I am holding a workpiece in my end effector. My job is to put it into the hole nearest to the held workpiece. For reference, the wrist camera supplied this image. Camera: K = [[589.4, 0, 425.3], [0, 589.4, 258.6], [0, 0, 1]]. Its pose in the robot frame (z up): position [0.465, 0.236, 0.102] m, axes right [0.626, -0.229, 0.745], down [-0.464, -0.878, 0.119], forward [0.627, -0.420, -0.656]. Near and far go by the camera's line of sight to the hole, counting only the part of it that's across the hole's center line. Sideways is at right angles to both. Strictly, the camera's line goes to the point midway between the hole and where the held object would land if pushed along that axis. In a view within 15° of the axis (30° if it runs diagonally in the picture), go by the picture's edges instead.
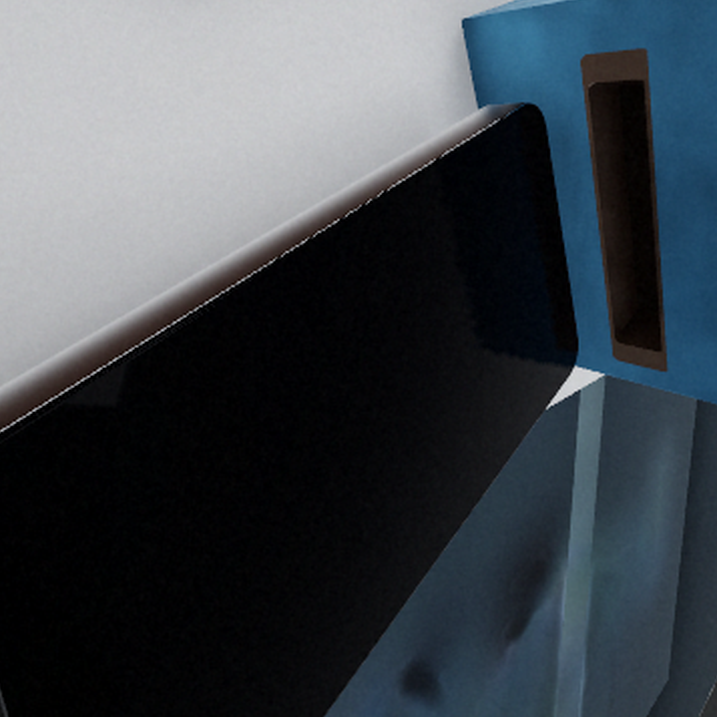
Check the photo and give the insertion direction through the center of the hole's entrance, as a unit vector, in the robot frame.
[1.00, 0.00, 0.00]
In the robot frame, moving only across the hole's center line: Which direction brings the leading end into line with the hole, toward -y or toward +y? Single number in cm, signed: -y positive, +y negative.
0.37
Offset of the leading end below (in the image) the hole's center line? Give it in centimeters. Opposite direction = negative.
-1.26
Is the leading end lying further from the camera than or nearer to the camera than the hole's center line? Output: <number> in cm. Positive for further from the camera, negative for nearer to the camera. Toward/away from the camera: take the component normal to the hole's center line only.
0.77
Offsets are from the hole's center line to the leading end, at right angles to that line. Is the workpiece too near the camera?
No
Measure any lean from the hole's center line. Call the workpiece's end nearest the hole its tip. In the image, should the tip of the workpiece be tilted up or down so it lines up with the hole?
down
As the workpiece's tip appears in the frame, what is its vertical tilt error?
Tip tilted up
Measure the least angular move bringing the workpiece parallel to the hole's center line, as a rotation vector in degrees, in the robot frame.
[0, -2, 0]
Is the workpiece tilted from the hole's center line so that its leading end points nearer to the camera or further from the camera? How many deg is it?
further, 1 deg
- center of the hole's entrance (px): [627, 228]
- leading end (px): [543, 239]
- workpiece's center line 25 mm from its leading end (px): [491, 289]
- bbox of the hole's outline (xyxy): [587, 79, 662, 352]
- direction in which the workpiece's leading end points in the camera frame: [0.59, -0.47, 0.65]
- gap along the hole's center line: 1.68 cm
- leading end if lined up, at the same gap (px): [598, 258]
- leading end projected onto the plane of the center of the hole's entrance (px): [574, 211]
